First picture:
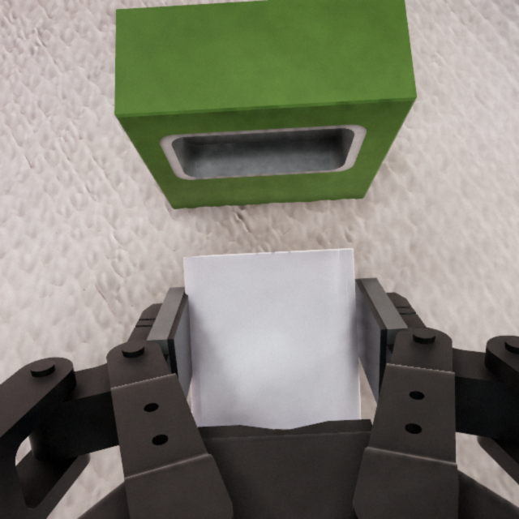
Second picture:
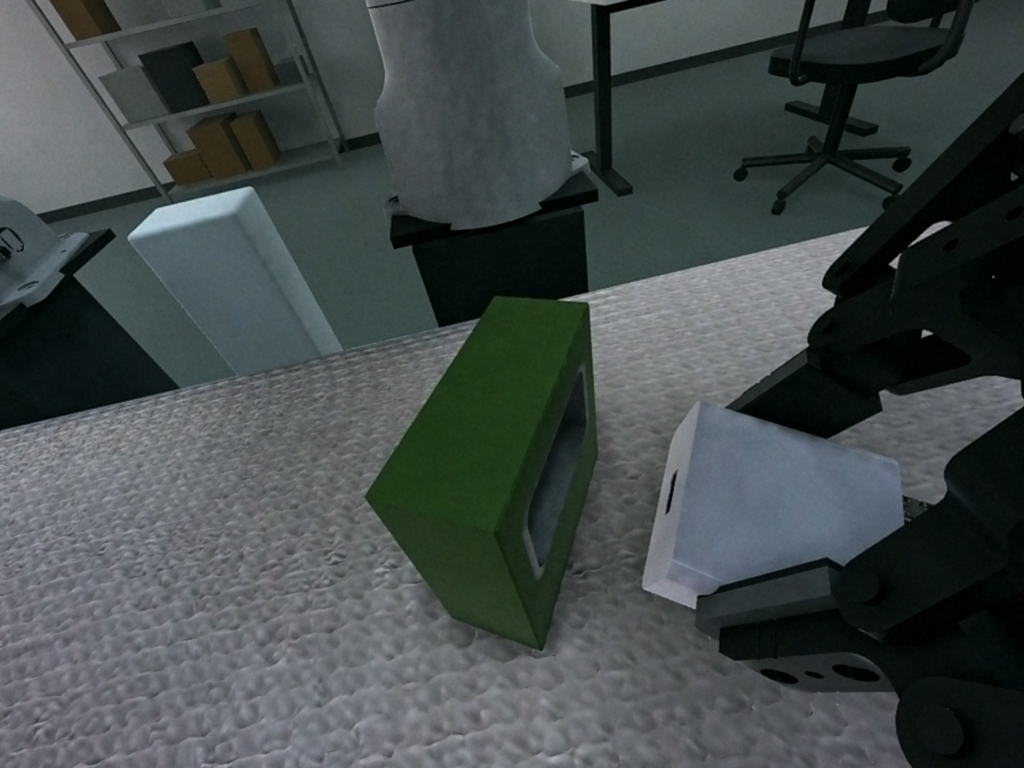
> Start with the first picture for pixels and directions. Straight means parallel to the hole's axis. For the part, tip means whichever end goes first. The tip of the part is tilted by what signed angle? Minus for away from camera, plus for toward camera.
+14°
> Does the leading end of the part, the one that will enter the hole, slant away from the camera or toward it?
toward
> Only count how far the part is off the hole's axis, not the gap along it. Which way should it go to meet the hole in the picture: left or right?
Left
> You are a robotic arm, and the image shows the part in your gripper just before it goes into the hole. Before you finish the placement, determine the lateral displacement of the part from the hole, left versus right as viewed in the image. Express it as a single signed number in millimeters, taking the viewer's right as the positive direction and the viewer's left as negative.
+0.6 mm
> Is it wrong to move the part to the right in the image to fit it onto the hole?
Yes
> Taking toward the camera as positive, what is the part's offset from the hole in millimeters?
-4.1 mm
